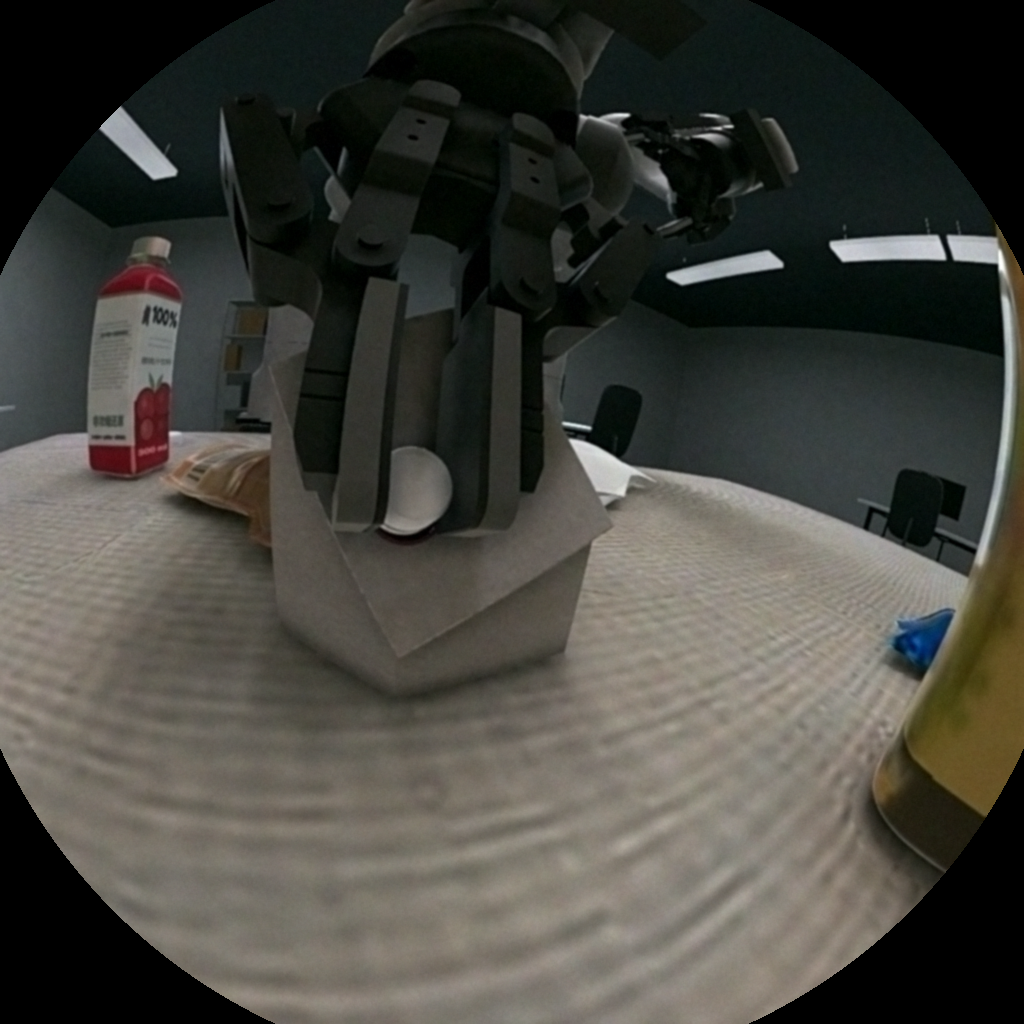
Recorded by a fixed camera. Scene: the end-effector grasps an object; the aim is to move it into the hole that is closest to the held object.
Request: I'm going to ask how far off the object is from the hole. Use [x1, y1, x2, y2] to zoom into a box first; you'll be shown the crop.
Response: [320, 420, 480, 580]
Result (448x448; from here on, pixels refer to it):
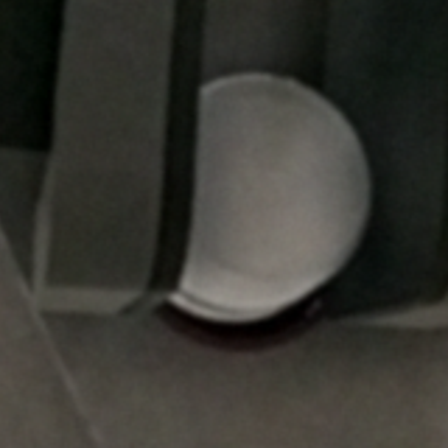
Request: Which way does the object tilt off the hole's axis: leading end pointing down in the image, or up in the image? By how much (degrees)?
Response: Up, 1°
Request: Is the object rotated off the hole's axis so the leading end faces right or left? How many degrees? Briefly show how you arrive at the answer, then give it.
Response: Leading end at [230, 214]
10 mm back along its center line: [269, 177]
If it were straight, that would be at [247, 171]
The difference has a component of 21.8 px right
At about 17.45 px/mm, that's 21.8 / 17.45 = 1.2 mm
Its tail end leans asin(1.2 / 10) = 7° that way, so its leading end points left
So: Left, 7°
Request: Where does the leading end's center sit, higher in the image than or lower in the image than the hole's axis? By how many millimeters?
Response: Lower, 0.6 mm
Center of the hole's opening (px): [240, 239]
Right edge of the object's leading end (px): [332, 226]
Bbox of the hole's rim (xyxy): [138, 143, 339, 339]
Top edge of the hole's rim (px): [247, 141]
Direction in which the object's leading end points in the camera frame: [-0.48, 0.17, 0.86]
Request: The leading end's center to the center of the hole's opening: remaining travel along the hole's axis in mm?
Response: Unclear when looking along the axis: roughly 5 to 16 mm. A look from the side would settle it.
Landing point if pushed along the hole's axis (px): [218, 245]
